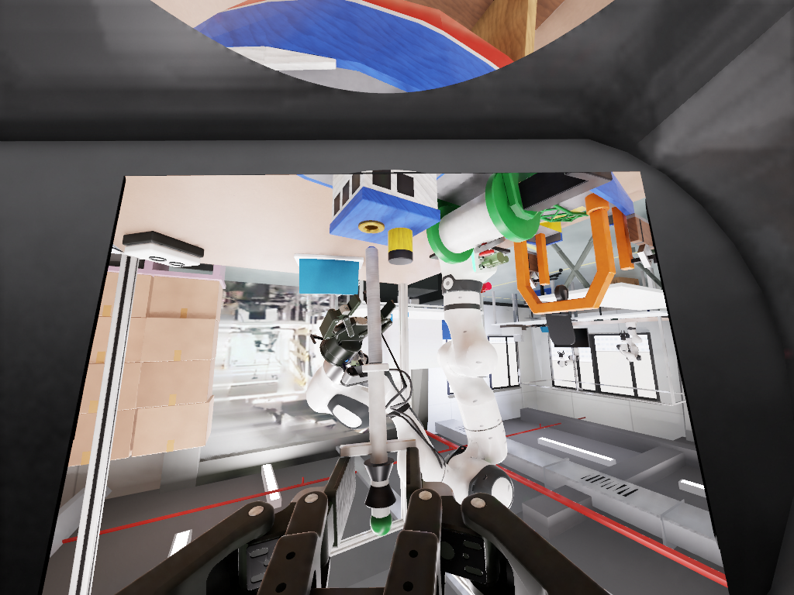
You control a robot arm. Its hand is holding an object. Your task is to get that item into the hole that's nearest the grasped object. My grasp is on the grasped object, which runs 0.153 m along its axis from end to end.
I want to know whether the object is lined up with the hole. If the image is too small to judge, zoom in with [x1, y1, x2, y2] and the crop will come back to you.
[310, 200, 410, 300]
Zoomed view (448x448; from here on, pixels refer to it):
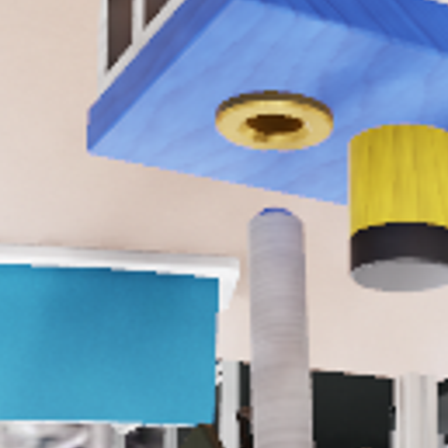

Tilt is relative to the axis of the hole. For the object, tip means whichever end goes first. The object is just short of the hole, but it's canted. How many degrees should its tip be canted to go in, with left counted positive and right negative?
-2.1°

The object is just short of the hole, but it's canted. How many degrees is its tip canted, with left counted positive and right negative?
+2.1°

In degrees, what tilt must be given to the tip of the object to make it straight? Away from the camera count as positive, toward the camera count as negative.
-6.3°

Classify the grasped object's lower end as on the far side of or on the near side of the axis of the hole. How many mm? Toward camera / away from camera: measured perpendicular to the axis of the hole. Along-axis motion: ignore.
near side, 2 mm
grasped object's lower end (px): (275, 213)
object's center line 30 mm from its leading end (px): (282, 417)
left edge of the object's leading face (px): (248, 214)
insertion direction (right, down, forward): [-0.01, -0.99, 0.16]
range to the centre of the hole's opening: 18.5 cm
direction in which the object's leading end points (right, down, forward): [-0.06, -0.96, 0.26]
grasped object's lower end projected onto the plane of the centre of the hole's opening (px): (275, 124)
